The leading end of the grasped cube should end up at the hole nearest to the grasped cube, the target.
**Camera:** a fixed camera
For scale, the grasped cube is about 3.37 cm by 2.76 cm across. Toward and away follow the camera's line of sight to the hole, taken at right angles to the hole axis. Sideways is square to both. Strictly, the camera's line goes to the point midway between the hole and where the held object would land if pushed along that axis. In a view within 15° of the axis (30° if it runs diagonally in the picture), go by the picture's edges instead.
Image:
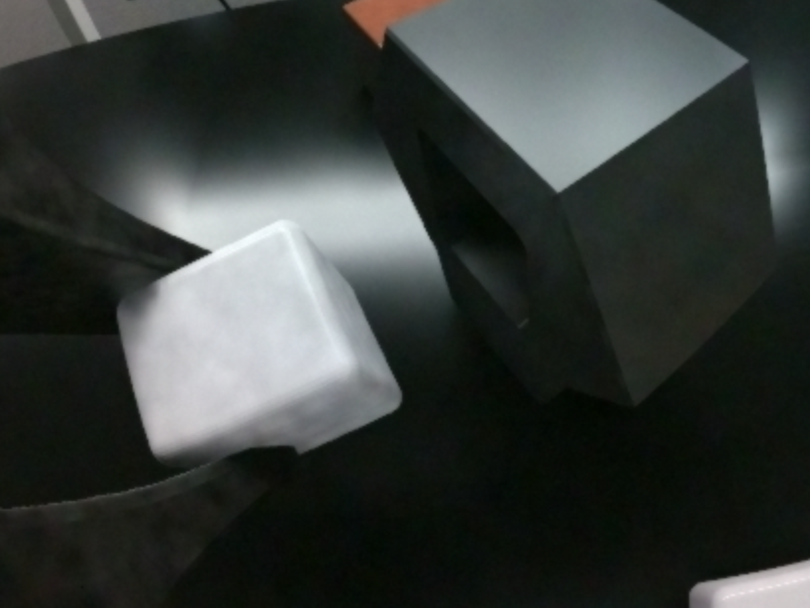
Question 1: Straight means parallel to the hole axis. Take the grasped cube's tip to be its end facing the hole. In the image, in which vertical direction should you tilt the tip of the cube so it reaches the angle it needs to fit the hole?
Up
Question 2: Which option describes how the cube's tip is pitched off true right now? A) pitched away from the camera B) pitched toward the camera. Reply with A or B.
B
